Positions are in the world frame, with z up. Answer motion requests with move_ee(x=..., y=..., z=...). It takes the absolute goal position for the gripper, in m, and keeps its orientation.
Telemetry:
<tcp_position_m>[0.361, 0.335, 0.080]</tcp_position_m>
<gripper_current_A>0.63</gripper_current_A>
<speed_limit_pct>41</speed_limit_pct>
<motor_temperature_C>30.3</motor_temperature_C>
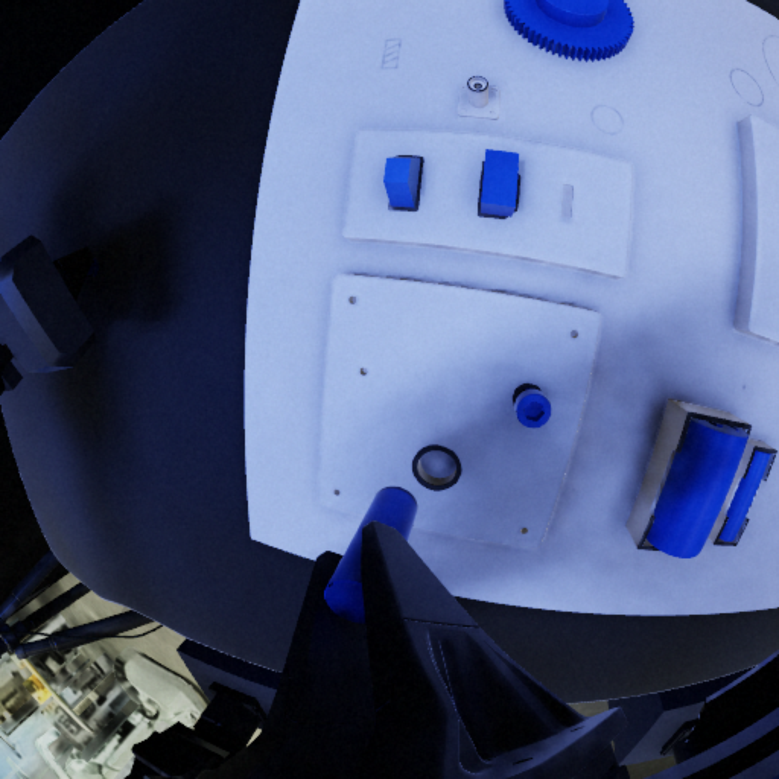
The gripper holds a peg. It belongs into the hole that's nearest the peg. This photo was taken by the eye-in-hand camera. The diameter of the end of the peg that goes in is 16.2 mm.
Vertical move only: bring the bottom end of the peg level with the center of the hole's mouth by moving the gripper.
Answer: move_ee(x=0.361, y=0.335, z=0.046)
